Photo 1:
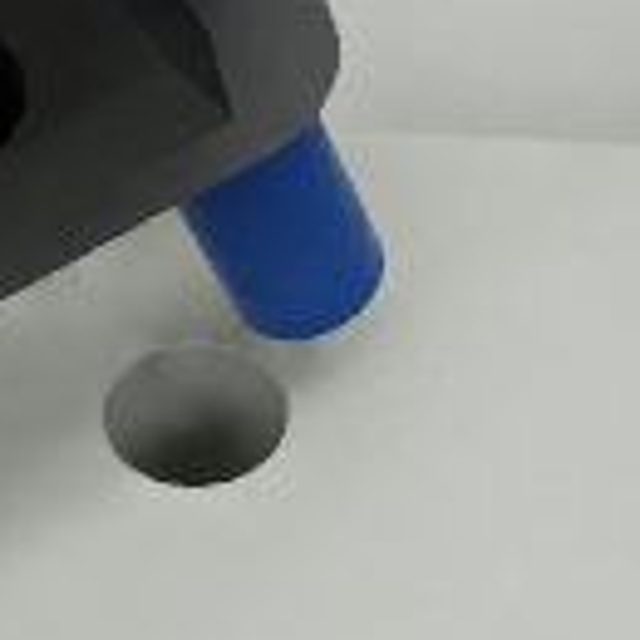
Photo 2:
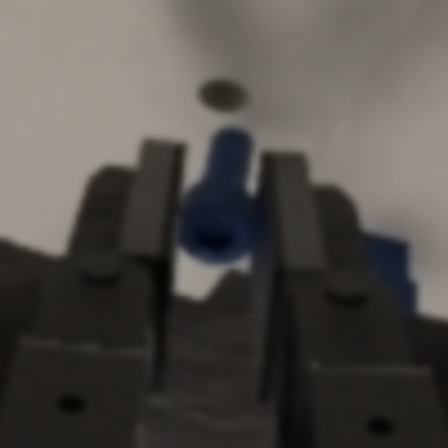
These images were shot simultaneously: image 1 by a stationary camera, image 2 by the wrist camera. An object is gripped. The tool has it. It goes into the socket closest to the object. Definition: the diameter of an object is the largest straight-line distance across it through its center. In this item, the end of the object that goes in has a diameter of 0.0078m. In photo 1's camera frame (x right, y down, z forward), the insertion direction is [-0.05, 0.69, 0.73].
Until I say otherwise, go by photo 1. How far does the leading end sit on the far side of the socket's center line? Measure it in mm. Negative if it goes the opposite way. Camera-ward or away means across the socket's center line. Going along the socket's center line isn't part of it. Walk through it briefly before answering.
Photo 1: leading end at [310, 279], socket at [195, 409]
Photo 2: leading end at [232, 143], socket at [223, 97]
Let g be the gap along the axis, d the offset away from photo 1's camera, and s the offset to the right in photo 1
s ≈ 5.6 mm
In photo 1 it looks 6.1 mm out along the axis: 0.63 g + 0.78 d - 0.03 s = 6.1
In photo 2 it looks 2.9 mm across the axis (right is positive): 0.99 d - 0.16 s = 2.9
Solving: g = 5.2 mm, d = 3.8 mm
=> 3.8

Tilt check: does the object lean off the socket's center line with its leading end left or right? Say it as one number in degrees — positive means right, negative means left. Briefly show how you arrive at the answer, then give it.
Leading end at [310, 279]
10 mm back along its center line: [243, 154]
If it were straight, that would be at [315, 132]
The difference has a component of 72.0 px left
At about 22.12 px/mm, that's 72.0 / 22.12 = 3.3 mm
Its tail end leans asin(3.3 / 10) = 19° that way, so its leading end points right
=> 19

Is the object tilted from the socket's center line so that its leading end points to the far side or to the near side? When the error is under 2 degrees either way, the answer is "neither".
Far side
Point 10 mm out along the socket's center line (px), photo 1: [192, 272]
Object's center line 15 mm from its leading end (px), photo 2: [222, 193]
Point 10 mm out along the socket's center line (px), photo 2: [216, 142]
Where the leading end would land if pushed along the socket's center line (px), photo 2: [236, 120]
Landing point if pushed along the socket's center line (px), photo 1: [308, 349]
